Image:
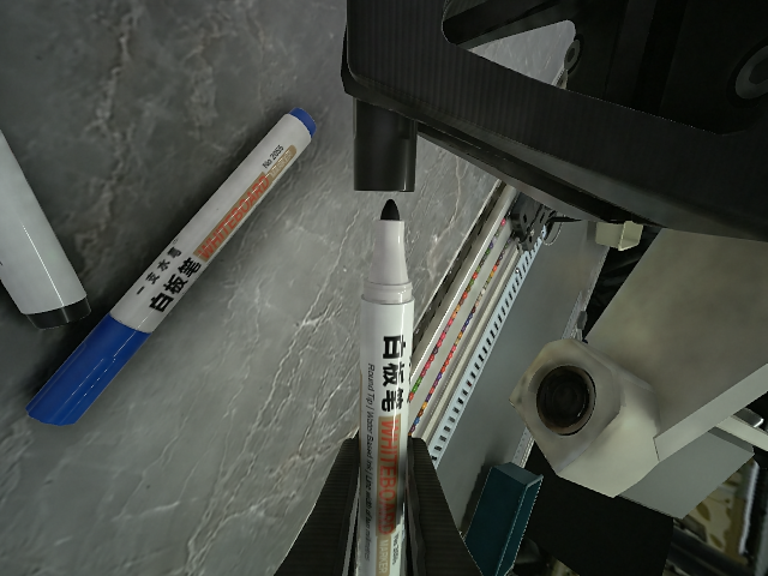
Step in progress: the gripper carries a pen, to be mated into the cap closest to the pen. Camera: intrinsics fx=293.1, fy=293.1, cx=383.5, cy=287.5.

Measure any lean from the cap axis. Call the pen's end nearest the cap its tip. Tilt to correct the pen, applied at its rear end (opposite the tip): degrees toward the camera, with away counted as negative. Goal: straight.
-4°

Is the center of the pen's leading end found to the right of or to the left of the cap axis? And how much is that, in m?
right, 0.0016 m

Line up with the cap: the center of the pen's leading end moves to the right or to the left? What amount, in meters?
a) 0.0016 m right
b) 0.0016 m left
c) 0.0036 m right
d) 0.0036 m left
b
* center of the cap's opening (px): (384, 191)
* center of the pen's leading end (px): (390, 198)
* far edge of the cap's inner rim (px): (384, 191)
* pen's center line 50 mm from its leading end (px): (384, 388)
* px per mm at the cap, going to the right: 4.3
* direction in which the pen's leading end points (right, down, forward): [0.03, -0.97, -0.25]
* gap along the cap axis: 0.0016 m
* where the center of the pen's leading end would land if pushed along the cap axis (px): (390, 191)
